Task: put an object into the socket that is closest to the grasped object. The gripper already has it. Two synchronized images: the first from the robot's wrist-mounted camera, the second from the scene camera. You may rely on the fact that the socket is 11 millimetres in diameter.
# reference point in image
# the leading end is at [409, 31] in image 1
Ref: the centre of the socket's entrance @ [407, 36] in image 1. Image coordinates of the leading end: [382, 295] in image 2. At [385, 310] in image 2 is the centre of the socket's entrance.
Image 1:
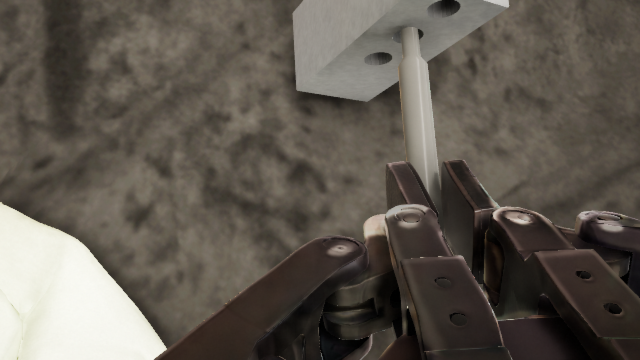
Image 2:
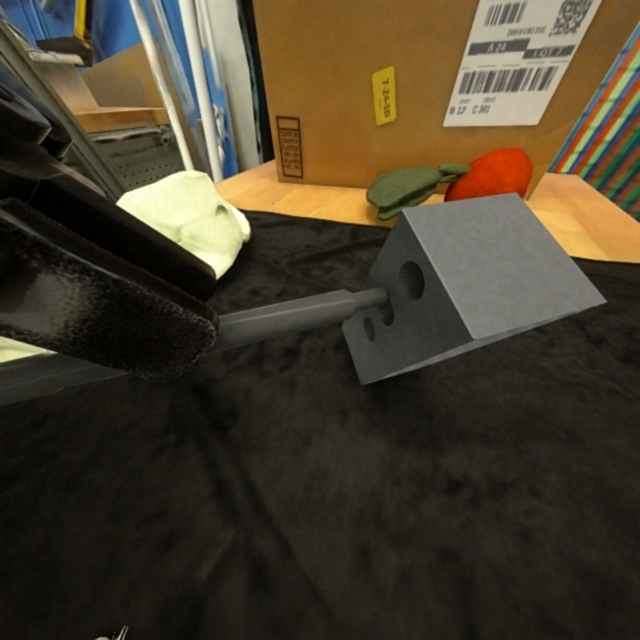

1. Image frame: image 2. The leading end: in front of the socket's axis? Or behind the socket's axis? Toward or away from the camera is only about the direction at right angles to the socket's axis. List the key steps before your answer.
Image 2: leading end at [382, 295], socket at [385, 310]
Image 1: leading end at [409, 31], socket at [407, 36]
Let g be the gap along the axis, d the offset away from image 2's camera, and s the offset downward in image 2
s ≈ -5.1 mm
In image 2 it looks -0.4 mm out along the axis: 0.89 g + 0.46 d + 0.02 s = -0.4
In image 1 it looks 0.6 mm across the axis (right is positive): -0.87 d + 0.49 s = 0.6
Solving: g = 1.5 mm, d = -3.6 mm
Answer: in front
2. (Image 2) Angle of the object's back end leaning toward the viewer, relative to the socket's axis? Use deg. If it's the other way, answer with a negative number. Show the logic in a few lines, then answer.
Leading end at [382, 295]
50 mm back along its center line: [229, 331]
If it were straight, that would be at [228, 329]
The difference has a component of 0.6 px away from the viewer
At about 0.75 px/mm, that's 0.6 / 0.75 = 0.8 mm
Its back end leans asin(0.8 / 50) = 1° that way, so its leading end points toward the viewer
Answer: -1
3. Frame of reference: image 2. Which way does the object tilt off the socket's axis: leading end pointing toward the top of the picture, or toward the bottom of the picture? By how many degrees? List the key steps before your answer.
Leading end at [382, 295]
50 mm back along its center line: [229, 331]
If it were straight, that would be at [228, 329]
The difference has a component of 1.5 px toward the bottom of the picture
At about 3.39 px/mm, that's 1.5 / 3.39 = 0.4 mm
Its back end leans asin(0.4 / 50) = 0° that way
Answer: 0°
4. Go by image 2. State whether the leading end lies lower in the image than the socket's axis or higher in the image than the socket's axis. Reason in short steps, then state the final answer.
Leading end at [382, 295], socket at [385, 310]
Gap along the axis ≈ 1.5 mm
Pushed straight in, it lands at [386, 295]
Its miss has a component of 14.9 px toward the top of the picture
Scale that way ≈ 2.9 px/mm
Offset = 14.9 / 2.9 = 5.1 mm
Answer: higher
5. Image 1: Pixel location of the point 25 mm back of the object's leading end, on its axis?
[415, 98]
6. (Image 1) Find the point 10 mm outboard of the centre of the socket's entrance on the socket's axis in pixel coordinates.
[410, 61]
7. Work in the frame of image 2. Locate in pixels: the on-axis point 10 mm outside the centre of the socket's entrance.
[359, 316]
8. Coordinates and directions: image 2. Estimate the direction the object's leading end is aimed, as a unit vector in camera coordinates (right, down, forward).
[0.96, -0.23, 0.17]
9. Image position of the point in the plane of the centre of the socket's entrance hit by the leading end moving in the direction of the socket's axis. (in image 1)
[408, 27]
